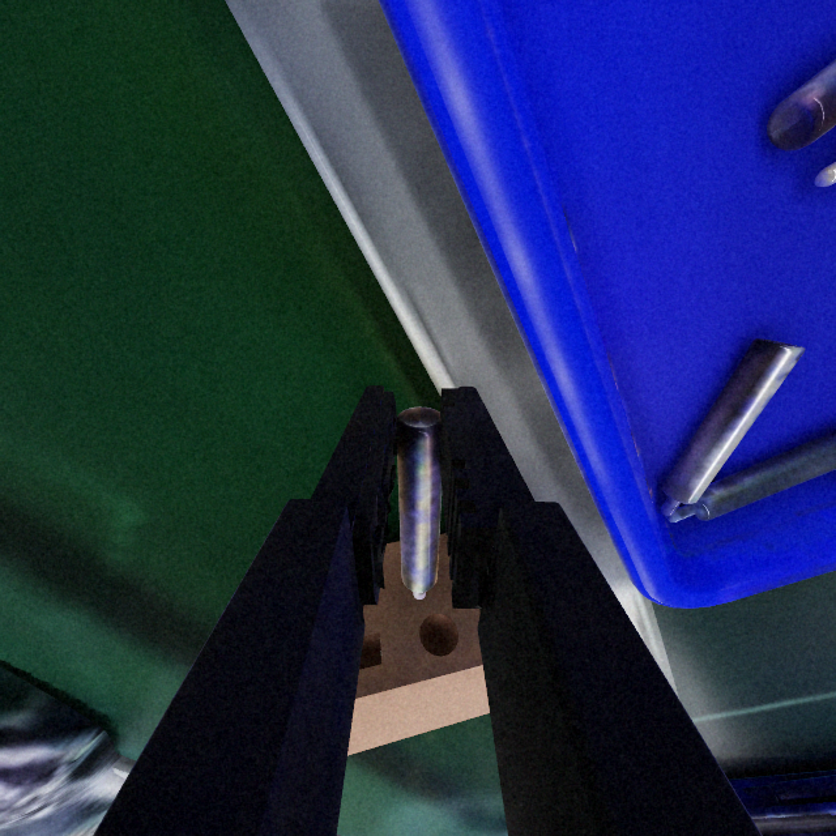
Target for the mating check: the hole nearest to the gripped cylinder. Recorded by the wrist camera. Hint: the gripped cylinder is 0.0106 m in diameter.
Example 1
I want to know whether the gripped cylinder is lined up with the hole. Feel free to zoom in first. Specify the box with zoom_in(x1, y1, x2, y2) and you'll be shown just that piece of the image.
zoom_in(330, 490, 540, 700)
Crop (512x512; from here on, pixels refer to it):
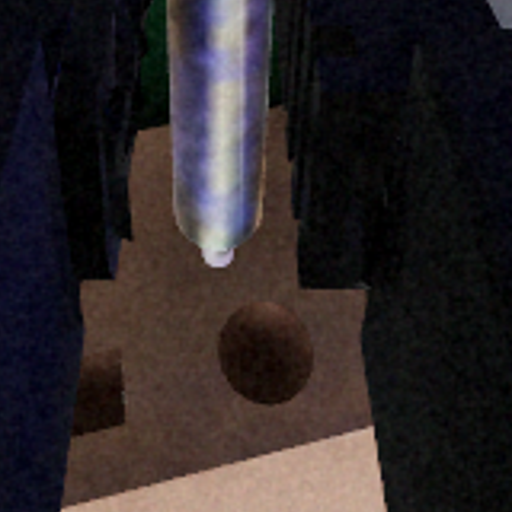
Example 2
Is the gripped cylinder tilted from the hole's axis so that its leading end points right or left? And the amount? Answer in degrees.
1 degree right
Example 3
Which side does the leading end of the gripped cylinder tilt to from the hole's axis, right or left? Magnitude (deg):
1 degree right
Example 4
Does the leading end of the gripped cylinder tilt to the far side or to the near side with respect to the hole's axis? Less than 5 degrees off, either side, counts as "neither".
neither
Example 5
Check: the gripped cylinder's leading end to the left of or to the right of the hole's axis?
left
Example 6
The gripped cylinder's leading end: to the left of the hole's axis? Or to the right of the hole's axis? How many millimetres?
7.0 mm left
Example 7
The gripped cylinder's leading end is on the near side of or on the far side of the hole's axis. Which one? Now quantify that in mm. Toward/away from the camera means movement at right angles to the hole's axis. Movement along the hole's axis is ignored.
3.3 mm to the far side
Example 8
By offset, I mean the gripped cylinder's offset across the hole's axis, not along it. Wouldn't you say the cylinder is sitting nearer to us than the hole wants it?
No
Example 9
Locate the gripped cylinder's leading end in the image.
(218, 257)
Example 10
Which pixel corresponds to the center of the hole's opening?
(265, 350)
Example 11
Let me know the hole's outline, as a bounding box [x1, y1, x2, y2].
[217, 301, 314, 405]
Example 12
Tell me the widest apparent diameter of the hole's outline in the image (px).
105
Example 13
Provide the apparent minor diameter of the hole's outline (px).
94
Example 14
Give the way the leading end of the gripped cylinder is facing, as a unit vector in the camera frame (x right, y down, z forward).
[0.00, 0.87, 0.49]
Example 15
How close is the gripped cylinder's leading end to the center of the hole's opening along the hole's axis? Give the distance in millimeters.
14.2 mm
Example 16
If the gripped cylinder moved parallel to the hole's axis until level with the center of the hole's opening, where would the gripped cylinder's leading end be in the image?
(216, 319)
